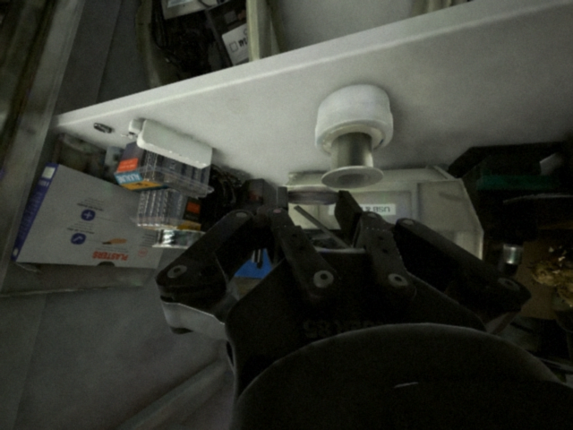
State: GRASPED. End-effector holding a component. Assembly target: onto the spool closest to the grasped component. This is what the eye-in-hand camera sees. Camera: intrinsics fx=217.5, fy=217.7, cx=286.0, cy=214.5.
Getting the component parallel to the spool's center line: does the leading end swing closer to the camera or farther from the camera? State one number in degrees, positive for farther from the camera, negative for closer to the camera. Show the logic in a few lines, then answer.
If it were straight, the component would be seen about 72° from end-on
It's seen about 81° from end-on
Its tail end leans 81 - 72 = 9° farther from the camera, so its leading end points closer to the camera
Answer: 9
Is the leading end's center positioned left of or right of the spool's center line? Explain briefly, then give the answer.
Leading end at [311, 188], spool at [351, 180]
Gap along the axis ≈ 5.6 mm
Pushed straight on, it lands at [312, 182]
Its miss has a component of 39.2 px left
Scale that way ≈ 1.33 px/mm
Offset = 39.2 / 1.33 = 29.5 mm
Answer: Left
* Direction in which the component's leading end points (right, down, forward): [0.03, -1.00, 0.04]
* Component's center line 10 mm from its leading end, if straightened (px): [311, 201]
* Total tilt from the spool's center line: 9°
